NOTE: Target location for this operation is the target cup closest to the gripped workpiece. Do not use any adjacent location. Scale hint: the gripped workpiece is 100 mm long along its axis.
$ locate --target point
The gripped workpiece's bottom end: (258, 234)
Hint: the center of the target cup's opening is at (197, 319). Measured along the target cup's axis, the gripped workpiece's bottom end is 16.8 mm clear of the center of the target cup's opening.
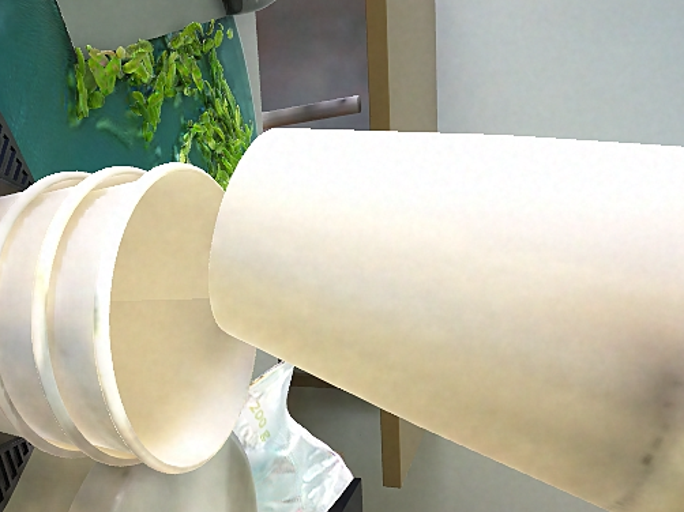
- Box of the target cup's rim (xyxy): [108, 171, 253, 465]
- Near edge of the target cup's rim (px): (108, 332)
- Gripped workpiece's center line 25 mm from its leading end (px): (352, 258)
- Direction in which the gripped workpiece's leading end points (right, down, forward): [-0.90, -0.28, 0.35]
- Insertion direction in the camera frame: [-0.91, -0.01, 0.41]
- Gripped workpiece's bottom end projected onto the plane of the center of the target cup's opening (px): (199, 238)
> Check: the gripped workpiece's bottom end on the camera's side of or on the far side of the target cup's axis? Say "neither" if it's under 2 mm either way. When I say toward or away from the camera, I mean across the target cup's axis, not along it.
Far side
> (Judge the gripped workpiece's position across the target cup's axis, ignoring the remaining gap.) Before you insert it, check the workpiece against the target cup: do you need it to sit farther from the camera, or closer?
Closer
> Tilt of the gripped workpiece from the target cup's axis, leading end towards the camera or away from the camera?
Towards
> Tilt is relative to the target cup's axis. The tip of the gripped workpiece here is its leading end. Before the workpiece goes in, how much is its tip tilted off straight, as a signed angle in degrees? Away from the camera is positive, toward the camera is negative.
-2°
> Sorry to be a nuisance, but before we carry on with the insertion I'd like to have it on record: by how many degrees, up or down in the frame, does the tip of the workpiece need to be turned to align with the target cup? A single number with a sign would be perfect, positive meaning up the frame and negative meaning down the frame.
-16°
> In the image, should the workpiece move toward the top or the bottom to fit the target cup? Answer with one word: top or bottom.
bottom
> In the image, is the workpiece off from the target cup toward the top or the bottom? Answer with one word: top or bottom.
top
